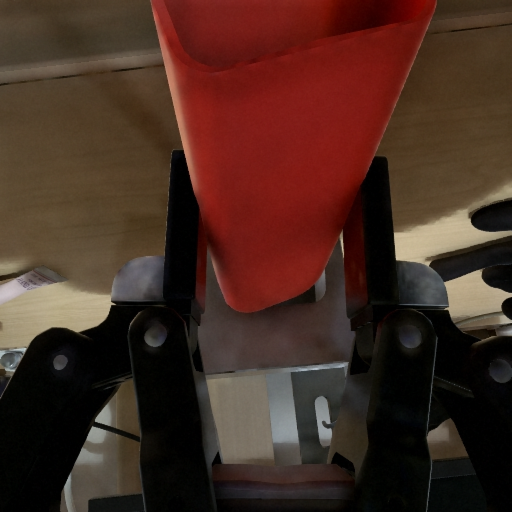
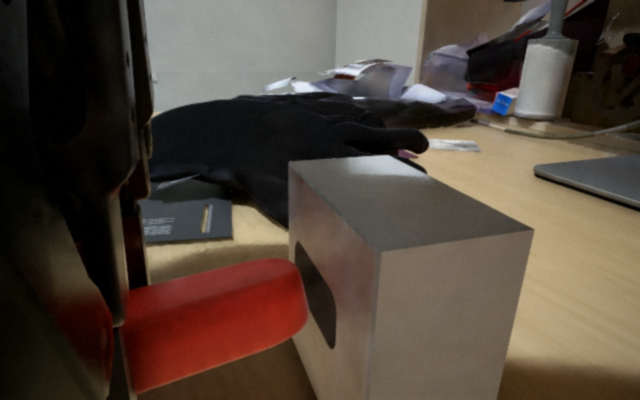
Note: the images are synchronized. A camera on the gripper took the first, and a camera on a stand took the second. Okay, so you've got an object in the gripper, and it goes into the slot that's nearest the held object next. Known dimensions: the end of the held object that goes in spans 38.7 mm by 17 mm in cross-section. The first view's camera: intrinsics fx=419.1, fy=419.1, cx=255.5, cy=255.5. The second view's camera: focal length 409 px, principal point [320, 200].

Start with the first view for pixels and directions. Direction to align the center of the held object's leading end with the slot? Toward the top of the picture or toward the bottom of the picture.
Up

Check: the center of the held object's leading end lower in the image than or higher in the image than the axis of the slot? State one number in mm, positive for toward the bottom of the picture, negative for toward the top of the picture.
3.2

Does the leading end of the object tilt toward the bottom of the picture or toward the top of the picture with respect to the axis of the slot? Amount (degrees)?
9° down

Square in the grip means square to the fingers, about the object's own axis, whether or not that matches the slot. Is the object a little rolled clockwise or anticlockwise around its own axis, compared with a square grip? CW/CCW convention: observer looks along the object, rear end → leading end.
Anticlockwise

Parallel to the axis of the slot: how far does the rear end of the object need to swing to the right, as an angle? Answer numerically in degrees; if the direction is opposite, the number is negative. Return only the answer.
-1

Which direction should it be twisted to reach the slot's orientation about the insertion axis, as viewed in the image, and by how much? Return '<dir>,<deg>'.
clockwise,17

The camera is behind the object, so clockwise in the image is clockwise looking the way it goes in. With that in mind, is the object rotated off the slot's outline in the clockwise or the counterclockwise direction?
It's rotated off in the counterclockwise direction.
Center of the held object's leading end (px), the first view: [269, 288]
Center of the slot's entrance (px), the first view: [274, 282]
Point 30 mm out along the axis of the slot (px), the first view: [277, 258]
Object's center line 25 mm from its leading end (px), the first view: [272, 257]
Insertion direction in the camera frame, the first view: [0.01, 0.31, 0.95]
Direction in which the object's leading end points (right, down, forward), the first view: [-0.01, 0.47, 0.88]
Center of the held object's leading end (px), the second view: [301, 286]
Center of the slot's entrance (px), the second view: [312, 288]
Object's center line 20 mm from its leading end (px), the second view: [232, 306]
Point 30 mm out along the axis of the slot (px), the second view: [208, 306]
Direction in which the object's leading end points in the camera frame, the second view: [0.95, -0.23, 0.22]
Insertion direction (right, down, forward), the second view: [0.95, -0.09, 0.31]
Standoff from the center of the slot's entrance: 4.0 mm
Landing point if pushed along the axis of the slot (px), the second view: [315, 284]
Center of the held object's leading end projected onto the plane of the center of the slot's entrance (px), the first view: [269, 291]

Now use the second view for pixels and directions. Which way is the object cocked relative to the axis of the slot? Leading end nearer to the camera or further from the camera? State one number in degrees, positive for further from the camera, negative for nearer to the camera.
-7

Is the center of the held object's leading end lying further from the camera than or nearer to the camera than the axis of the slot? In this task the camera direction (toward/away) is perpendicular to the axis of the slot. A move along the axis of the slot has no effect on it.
Nearer

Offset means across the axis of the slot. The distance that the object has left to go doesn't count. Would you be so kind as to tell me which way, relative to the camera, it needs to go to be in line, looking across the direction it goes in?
Away from the camera
